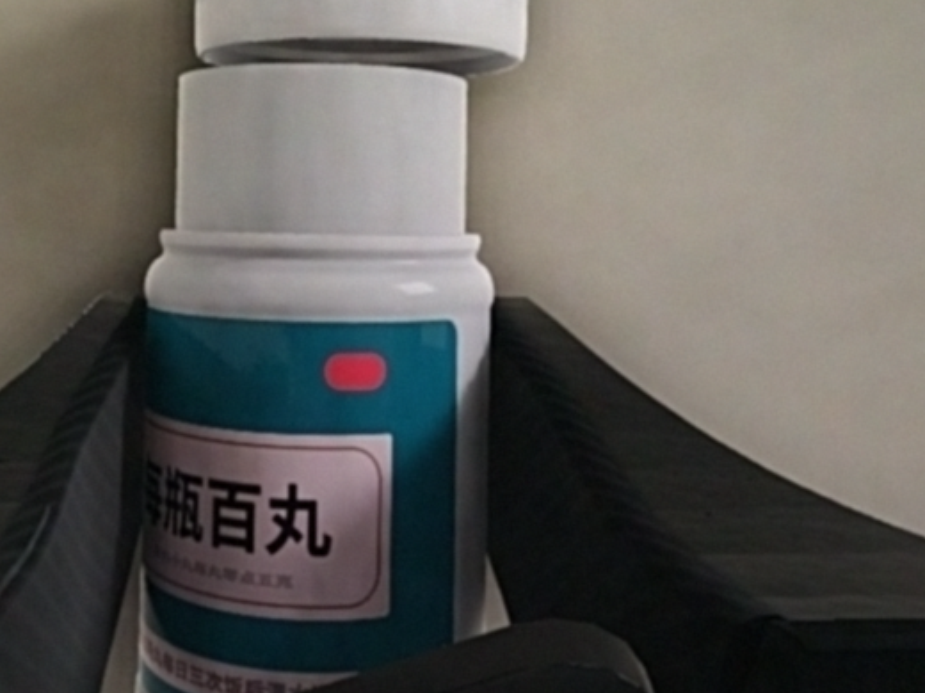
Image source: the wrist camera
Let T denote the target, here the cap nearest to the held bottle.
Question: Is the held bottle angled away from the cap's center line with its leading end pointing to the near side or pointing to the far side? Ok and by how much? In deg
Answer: far side, 1°
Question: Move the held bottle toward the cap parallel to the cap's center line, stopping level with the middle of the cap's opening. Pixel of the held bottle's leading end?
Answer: x=323, y=57
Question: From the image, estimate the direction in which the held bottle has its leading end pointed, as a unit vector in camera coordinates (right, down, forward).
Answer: [0.02, -1.00, 0.03]
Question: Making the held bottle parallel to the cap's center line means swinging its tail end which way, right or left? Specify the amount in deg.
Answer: 0°
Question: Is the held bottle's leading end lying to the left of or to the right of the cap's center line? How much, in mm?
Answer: left, 4 mm
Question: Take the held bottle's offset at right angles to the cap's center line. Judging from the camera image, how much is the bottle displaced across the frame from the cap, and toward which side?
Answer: 4 mm toward the left
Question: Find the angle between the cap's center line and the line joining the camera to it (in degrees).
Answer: 82°
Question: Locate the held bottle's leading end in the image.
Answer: x=323, y=83
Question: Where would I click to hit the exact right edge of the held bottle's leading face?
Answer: x=465, y=85
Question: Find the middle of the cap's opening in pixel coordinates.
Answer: x=359, y=61
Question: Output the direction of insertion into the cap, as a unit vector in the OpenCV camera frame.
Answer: [0.02, -1.00, 0.02]
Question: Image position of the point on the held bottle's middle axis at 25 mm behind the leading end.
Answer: x=318, y=317
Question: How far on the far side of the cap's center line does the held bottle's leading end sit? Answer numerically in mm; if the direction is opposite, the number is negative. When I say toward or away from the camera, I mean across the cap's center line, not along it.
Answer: -2
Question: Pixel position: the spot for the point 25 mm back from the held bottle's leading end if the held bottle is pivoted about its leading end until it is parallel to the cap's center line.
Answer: x=317, y=317
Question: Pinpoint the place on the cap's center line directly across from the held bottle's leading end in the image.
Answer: x=358, y=85
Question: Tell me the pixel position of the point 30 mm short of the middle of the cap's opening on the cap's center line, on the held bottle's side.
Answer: x=353, y=337
